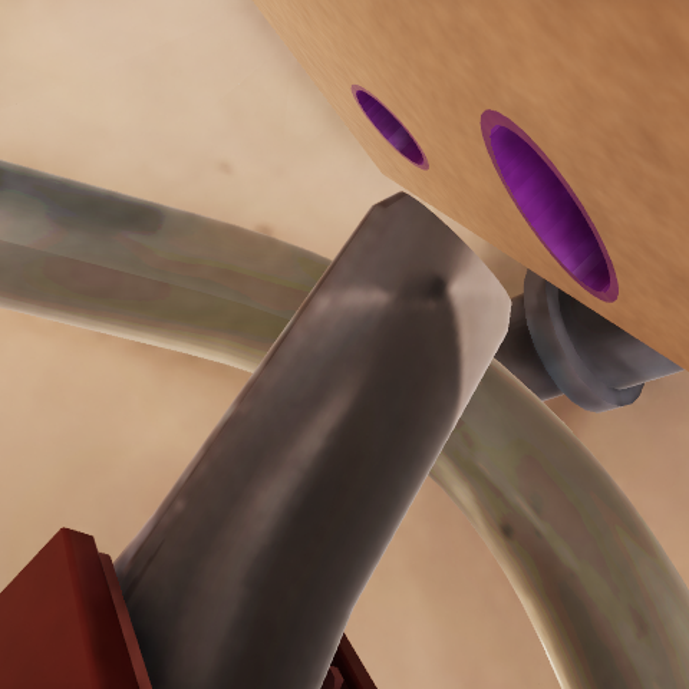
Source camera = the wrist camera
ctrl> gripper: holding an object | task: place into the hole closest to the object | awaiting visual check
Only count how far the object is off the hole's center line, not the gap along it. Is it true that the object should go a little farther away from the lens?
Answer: Yes
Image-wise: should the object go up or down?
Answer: Down
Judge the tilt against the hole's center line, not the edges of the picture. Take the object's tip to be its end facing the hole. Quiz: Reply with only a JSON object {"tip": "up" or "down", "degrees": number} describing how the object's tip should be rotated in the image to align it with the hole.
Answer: {"tip": "down", "degrees": 13}
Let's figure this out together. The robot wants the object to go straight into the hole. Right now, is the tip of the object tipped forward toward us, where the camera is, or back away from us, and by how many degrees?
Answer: Back away from us, 5 degrees.
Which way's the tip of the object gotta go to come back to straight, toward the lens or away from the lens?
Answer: Toward
